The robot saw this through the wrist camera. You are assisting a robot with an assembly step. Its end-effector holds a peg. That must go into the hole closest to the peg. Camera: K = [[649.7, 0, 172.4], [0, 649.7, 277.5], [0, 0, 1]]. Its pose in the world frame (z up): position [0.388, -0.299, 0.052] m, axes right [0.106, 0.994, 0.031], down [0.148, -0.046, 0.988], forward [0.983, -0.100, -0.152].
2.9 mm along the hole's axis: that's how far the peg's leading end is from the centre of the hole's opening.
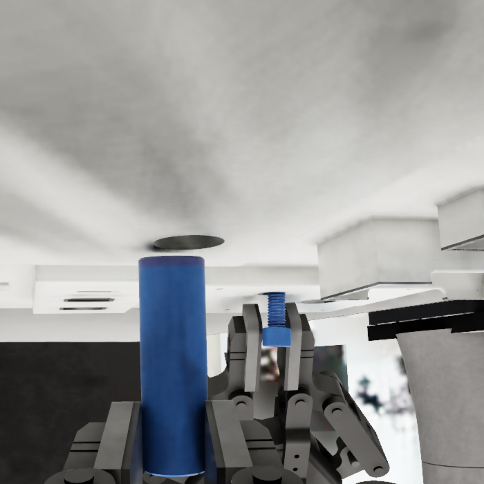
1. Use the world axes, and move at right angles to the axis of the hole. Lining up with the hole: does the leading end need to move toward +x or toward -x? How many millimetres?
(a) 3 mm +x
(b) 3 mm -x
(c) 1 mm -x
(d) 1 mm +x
b
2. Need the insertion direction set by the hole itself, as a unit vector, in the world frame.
[0.00, 0.00, -1.00]
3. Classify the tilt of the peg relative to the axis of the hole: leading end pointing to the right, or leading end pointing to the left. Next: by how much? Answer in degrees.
right, 0.8°
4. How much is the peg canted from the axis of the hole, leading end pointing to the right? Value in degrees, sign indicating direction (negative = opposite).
+0.8
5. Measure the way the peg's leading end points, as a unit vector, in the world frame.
[-0.10, 0.02, -0.99]
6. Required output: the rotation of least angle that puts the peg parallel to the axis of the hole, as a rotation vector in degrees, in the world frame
[-1, -6, 0]
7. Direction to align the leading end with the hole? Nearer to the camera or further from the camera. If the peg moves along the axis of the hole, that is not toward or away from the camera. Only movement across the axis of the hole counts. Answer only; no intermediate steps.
nearer
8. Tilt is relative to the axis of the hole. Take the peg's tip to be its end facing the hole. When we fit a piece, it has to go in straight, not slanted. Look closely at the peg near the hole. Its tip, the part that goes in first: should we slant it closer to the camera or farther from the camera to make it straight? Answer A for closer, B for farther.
B
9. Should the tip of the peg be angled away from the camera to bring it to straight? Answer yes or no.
yes
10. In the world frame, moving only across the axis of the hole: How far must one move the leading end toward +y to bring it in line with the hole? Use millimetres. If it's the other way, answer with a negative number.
+5
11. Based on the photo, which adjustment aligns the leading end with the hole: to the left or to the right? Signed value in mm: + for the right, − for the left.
+4
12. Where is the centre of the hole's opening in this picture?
[188, 243]
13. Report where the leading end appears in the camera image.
[171, 258]
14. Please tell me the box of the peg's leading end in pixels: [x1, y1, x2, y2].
[138, 255, 204, 260]
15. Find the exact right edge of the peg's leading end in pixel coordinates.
[204, 257]
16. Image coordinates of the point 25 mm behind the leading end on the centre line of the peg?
[173, 362]
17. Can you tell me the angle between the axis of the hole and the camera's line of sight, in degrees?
78.3°
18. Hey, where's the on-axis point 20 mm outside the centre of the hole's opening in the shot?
[191, 327]
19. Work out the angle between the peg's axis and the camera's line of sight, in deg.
85.6°
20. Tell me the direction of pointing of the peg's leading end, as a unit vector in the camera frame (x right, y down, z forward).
[-0.02, -1.00, 0.05]
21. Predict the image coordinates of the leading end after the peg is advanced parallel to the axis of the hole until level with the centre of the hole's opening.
[171, 246]
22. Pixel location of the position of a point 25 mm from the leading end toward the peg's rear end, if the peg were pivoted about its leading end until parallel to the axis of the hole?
[174, 362]
